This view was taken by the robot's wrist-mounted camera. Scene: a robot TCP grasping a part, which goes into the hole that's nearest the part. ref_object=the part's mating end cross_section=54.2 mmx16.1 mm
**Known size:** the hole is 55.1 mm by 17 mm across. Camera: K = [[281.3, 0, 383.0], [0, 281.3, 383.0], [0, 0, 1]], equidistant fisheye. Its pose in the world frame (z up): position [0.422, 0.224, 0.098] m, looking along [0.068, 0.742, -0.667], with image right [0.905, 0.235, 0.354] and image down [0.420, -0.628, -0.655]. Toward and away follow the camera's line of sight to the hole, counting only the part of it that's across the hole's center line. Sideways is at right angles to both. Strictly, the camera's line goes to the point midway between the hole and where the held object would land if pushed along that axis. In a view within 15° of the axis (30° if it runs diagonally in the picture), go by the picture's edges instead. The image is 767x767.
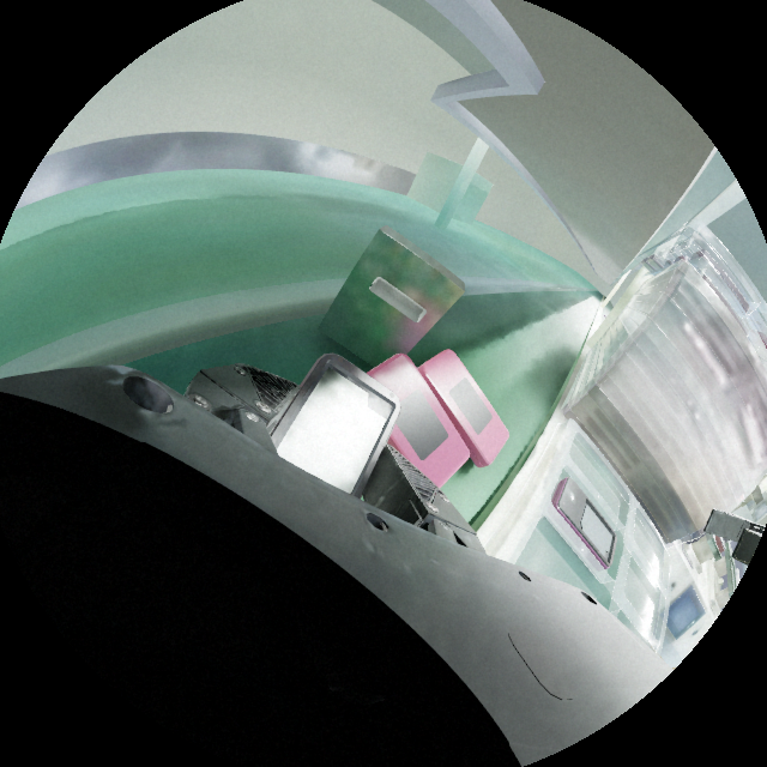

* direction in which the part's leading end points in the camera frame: [0.40, -0.77, 0.50]
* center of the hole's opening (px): (398, 299)
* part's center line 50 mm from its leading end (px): (320, 454)

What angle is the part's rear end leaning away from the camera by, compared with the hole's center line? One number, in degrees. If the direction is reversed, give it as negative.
18

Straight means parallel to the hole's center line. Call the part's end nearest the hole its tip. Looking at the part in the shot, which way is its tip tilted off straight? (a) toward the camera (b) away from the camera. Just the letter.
a

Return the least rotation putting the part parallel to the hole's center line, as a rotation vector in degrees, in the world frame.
[-18, 0, 4]

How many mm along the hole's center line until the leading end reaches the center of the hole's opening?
Hard to tell from this far: probably 92 to 118 mm. A closer look would help.

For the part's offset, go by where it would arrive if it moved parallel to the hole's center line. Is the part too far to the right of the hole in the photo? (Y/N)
Y

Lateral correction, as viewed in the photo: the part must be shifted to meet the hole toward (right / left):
Left

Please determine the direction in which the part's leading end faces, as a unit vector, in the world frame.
[0.07, 0.95, 0.31]
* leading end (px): (363, 377)
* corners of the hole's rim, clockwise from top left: (377, 275), (428, 311), (416, 323), (368, 289)
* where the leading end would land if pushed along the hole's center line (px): (401, 299)
